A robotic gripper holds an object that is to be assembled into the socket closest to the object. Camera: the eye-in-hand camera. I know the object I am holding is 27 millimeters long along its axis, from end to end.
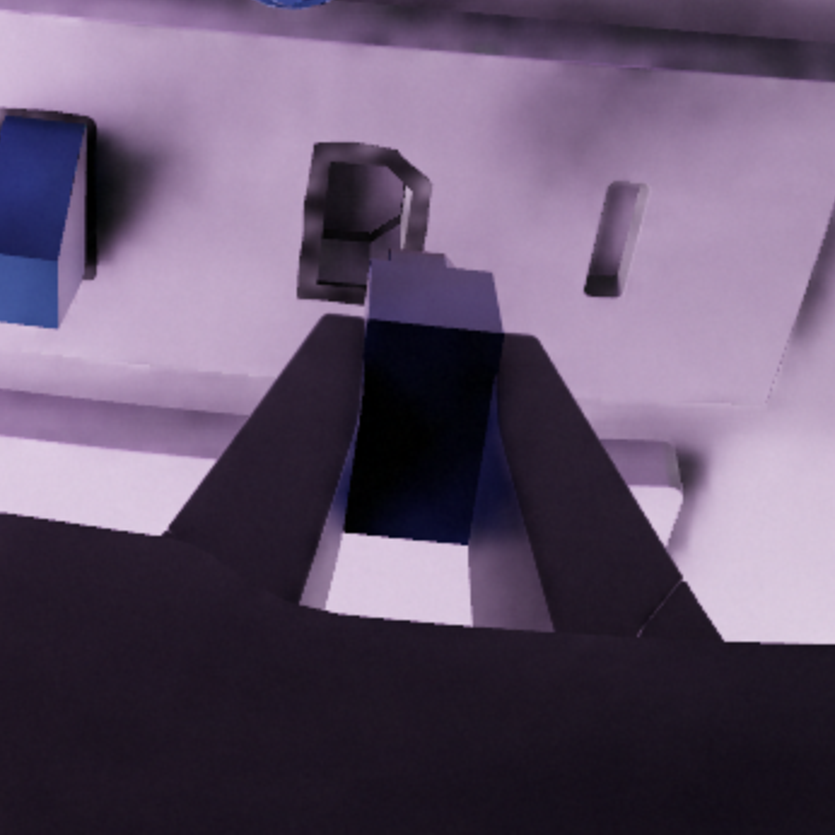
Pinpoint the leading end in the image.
x=416, y=326
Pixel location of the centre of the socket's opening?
x=364, y=228
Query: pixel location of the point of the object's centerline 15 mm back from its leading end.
x=418, y=383
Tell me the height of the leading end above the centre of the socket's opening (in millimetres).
19 mm
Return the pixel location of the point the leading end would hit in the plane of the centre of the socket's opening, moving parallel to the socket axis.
x=413, y=216
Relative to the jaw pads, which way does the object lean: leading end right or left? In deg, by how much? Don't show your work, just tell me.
right, 0.1°
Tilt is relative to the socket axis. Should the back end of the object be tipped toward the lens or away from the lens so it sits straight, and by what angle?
Away from the lens, 21.0°
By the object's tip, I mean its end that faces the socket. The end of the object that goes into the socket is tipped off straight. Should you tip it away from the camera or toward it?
toward
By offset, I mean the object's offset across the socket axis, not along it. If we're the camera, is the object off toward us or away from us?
toward us
